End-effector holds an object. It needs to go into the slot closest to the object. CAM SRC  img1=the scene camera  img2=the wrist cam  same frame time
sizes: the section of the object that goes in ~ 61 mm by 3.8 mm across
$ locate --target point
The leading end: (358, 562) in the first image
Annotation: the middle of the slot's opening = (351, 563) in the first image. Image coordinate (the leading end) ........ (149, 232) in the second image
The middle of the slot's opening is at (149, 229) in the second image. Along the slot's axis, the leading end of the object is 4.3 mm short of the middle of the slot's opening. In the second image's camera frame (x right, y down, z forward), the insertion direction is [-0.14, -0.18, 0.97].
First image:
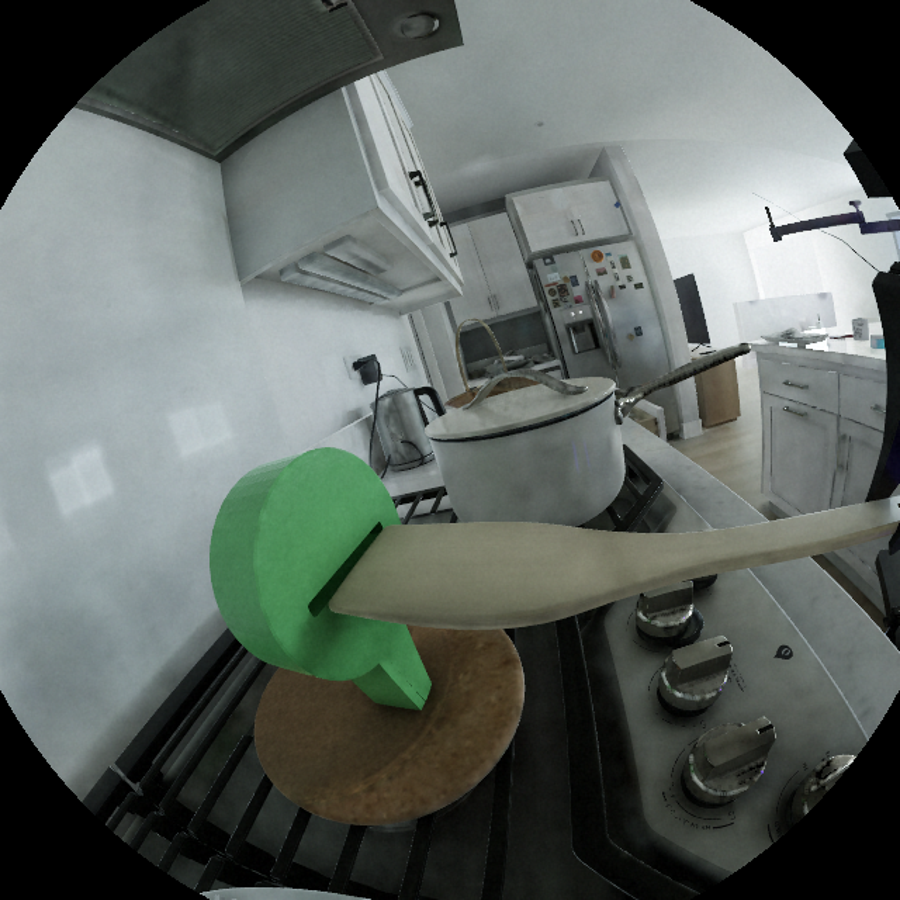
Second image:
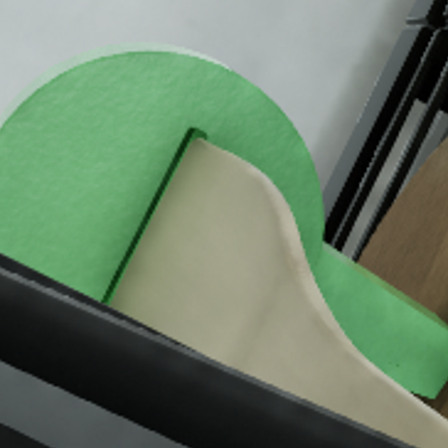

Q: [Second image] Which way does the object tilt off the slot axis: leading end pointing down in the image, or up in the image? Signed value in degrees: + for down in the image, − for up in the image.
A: -2
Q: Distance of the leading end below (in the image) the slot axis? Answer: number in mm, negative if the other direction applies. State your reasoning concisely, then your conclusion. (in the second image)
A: Leading end at (149, 232), slot at (149, 229)
Gap along the axis ≈ 4.3 mm
Pushed straight in, it lands at (147, 228)
Its miss has a component of 1.0 px up in the image
Scale that way ≈ 3.48 px/mm
Offset = 1.0 / 3.48 = 0.3 mm
Final answer: -0.3
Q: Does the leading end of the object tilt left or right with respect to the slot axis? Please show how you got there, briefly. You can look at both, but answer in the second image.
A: Leading end at (149, 232)
50 mm back along its center line: (201, 279)
If it were straight, that would be at (168, 275)
The difference has a component of 33.7 px right
At about 4.06 px/mm, that's 33.7 / 4.06 = 8.3 mm
Its tail end leans asin(8.3 / 50) = 10° that way, so its leading end points left
Final answer: left
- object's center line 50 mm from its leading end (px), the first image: (477, 568)
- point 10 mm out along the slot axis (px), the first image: (369, 563)
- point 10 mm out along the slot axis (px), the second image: (152, 237)
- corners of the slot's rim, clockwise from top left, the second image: (190, 124), (210, 134), (109, 333), (89, 324)
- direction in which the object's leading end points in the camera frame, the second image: [-0.31, -0.21, 0.93]
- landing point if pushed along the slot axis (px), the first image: (350, 562)
